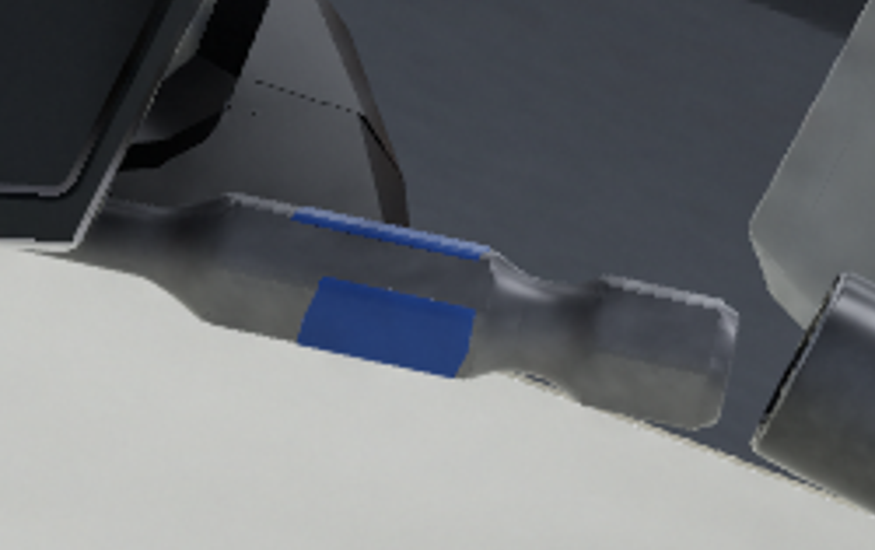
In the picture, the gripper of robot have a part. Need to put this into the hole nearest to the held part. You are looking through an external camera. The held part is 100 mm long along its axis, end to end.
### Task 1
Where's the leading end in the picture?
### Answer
(729, 369)
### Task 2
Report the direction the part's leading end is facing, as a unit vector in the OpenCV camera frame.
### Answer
[0.97, 0.21, 0.10]
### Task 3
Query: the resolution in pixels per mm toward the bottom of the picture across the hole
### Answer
20.0
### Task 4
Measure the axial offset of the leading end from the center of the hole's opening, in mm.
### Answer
3
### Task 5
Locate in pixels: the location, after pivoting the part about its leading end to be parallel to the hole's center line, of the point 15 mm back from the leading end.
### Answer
(459, 229)
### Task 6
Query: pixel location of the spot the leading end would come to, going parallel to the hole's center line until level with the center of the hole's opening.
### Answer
(781, 396)
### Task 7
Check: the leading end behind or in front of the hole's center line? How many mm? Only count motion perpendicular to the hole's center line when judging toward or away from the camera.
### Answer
Hard to tell from this view: probably between 22 mm in front and 1 mm behind. I'd look again from closer, or from another side.
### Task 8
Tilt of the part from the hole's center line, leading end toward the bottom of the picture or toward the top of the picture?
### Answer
Up
